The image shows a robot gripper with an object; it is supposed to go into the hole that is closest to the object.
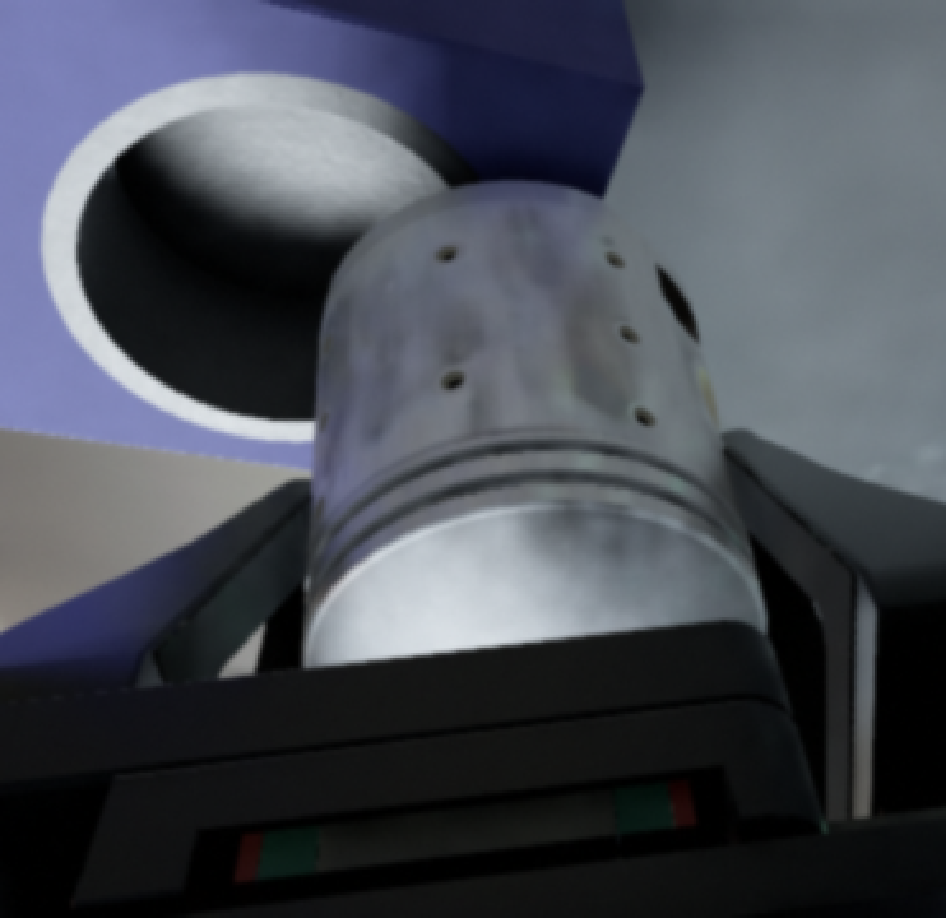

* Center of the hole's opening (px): [286, 279]
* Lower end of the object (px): [509, 336]
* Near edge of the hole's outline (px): [272, 104]
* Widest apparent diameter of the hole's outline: 409 px
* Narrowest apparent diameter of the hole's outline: 313 px
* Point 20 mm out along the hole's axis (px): [277, 373]
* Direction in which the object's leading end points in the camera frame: [-0.13, -0.71, 0.69]
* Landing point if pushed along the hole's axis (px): [508, 324]
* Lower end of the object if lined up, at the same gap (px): [285, 291]
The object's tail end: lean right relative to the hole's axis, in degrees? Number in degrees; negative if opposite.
0
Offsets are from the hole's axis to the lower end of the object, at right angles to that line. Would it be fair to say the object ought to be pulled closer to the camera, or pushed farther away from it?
pulled
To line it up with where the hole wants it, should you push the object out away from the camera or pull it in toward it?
Pull in
